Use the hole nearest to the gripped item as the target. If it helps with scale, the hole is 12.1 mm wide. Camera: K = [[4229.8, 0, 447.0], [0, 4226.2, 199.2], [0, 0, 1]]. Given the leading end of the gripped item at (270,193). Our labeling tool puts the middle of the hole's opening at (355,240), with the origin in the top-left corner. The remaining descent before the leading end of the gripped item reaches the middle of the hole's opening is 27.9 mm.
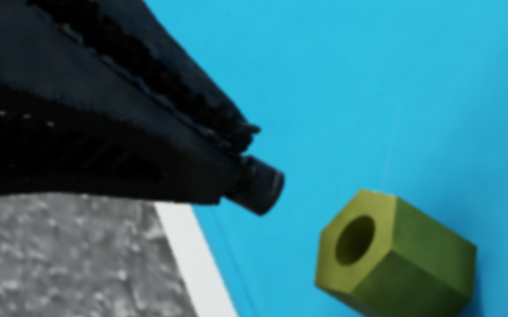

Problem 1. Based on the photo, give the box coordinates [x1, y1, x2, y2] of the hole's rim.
[334, 215, 375, 266]

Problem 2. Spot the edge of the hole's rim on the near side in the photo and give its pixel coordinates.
(368,249)

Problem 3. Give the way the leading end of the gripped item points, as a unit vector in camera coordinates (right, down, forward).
[0.80, 0.44, 0.42]

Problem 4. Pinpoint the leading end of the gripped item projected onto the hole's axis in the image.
(261,182)

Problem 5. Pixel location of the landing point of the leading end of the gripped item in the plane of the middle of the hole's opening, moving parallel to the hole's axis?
(364,252)

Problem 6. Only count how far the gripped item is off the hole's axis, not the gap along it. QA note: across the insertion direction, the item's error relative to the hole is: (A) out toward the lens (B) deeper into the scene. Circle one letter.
A

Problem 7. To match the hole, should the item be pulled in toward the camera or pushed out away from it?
Pushed out

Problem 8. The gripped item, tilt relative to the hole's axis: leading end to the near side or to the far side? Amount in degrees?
Near side, 10°

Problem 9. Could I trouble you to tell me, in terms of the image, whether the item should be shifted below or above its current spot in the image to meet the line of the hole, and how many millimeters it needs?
Above, 1.0 mm

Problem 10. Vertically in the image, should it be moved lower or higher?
Higher
